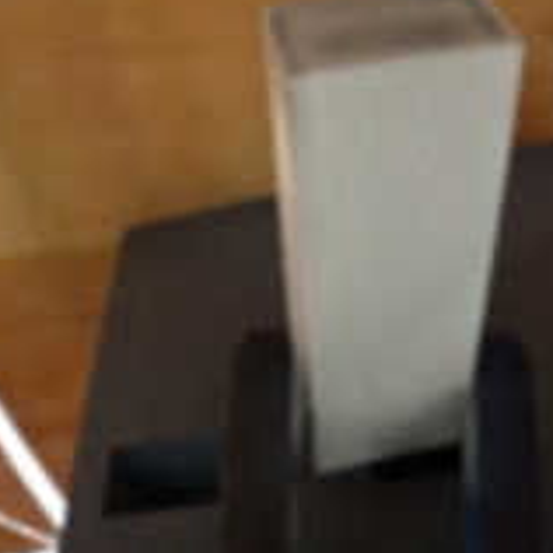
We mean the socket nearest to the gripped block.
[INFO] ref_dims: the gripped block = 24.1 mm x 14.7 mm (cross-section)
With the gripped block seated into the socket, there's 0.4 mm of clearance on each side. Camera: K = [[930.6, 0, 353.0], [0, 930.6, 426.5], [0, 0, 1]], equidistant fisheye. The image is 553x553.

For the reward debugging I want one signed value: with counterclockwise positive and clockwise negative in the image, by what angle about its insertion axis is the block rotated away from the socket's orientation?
16°
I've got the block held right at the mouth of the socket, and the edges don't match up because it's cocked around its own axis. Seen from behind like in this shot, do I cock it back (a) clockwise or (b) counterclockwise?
a
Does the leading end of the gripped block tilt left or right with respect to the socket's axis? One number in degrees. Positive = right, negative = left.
-14
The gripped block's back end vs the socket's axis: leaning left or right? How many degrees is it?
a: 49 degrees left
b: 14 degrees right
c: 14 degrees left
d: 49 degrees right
b
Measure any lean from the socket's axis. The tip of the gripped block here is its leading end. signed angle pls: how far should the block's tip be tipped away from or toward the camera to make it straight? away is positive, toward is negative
-6°
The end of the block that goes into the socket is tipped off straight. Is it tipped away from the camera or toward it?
away
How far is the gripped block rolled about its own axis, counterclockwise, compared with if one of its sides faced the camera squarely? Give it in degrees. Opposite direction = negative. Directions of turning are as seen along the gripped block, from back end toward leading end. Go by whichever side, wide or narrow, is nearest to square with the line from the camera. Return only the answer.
18
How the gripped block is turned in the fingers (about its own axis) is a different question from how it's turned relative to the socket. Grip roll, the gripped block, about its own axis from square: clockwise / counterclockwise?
counterclockwise
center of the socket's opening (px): [411, 440]
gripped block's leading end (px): [378, 420]
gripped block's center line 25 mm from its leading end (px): [381, 323]
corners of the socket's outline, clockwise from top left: [342, 413], [480, 392], [486, 469], [340, 488]
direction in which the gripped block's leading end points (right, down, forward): [0.00, 0.54, 0.84]
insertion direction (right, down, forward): [0.27, 0.54, 0.80]
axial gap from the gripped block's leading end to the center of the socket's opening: 8.5 mm
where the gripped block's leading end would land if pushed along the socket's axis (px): [390, 447]
